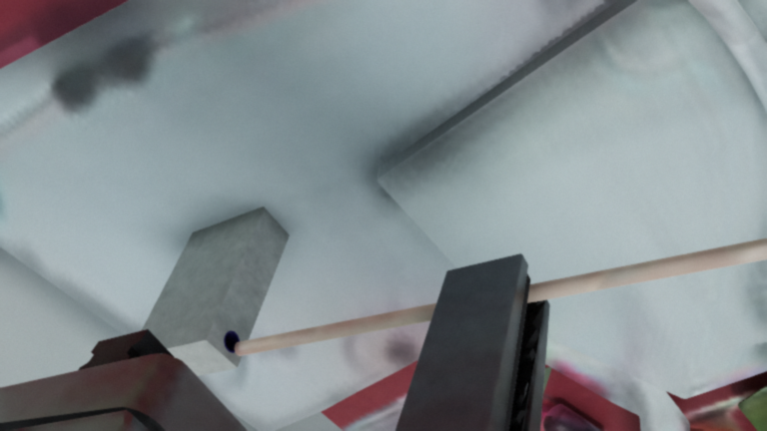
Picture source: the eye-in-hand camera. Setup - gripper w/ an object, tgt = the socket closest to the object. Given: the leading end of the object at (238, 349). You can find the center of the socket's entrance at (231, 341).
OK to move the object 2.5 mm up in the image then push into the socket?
Yes. It's already straight, so go ahead.
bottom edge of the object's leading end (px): (239, 356)
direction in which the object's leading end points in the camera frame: [-0.83, 0.23, 0.50]
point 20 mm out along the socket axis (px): (282, 330)
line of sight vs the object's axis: 46.8°
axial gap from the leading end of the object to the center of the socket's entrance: 1.8 mm
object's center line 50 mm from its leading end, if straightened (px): (376, 320)
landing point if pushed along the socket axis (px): (233, 350)
